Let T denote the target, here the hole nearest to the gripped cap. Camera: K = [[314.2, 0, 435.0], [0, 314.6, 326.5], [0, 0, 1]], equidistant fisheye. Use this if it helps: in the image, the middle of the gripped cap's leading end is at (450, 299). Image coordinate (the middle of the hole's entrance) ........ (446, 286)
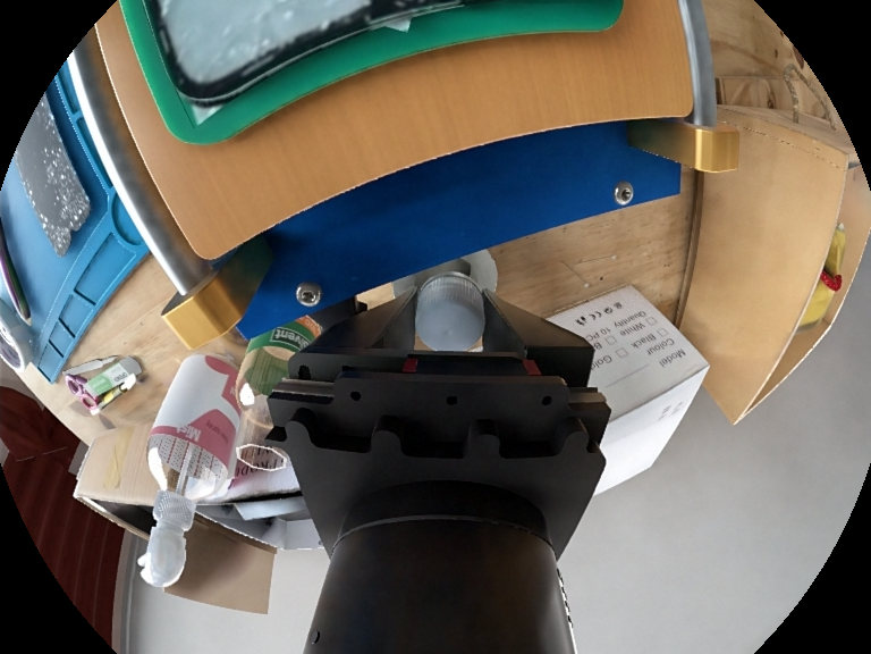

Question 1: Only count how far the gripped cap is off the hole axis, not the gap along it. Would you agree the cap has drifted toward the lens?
No
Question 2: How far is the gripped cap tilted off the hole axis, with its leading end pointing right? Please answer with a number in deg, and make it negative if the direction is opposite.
12
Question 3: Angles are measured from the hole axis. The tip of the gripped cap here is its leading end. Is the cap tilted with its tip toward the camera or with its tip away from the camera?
It's tilted 5° with its tip away from the camera.
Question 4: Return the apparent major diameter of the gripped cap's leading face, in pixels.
63 px
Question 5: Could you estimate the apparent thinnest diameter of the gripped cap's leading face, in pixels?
53 px
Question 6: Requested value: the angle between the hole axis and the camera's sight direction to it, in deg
33 deg
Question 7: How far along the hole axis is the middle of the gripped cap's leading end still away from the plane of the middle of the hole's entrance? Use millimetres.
8.6 mm
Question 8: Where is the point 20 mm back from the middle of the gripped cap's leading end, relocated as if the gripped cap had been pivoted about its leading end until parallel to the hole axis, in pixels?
(459, 323)
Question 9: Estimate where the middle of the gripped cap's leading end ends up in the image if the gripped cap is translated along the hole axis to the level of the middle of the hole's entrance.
(447, 290)
